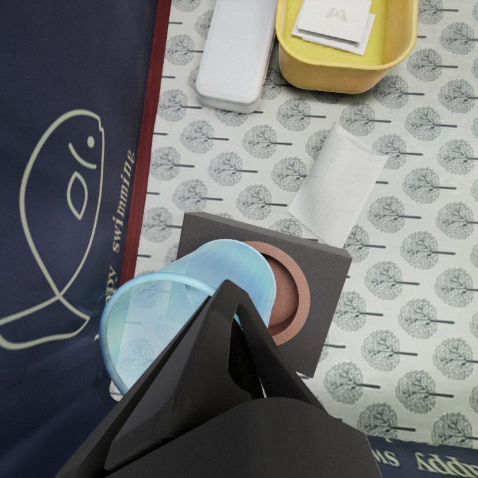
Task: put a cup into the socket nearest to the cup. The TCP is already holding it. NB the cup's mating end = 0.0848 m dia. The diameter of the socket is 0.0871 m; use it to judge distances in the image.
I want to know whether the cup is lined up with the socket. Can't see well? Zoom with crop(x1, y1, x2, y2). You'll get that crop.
crop(120, 170, 360, 410)
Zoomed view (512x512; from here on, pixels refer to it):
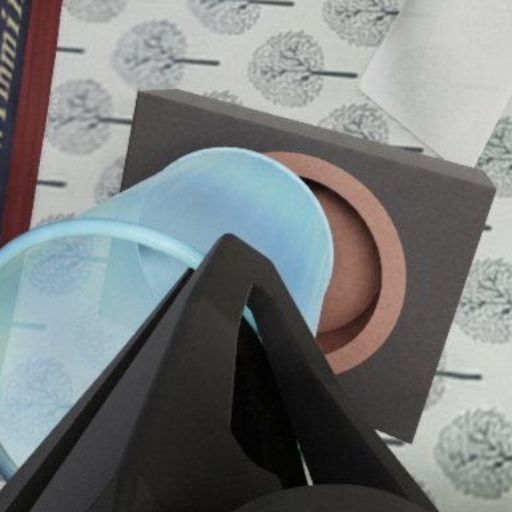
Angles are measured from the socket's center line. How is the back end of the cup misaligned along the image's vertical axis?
Tilted down
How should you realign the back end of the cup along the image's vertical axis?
Tilt it up
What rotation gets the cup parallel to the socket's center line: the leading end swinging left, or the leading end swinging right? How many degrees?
Right, 3.4 degrees
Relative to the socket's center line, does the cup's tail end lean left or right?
Right
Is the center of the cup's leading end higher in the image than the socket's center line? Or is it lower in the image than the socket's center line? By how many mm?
Higher, 16 mm
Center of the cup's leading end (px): [231, 246]
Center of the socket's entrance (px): [283, 268]
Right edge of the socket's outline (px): [382, 279]
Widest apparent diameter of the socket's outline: 195 px
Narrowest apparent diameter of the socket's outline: 175 px
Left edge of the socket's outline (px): [195, 258]
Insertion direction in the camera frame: [0.30, -0.13, 0.94]
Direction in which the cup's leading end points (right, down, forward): [0.24, -0.20, 0.95]
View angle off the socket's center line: 25.0 degrees
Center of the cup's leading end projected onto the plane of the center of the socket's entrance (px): [249, 230]
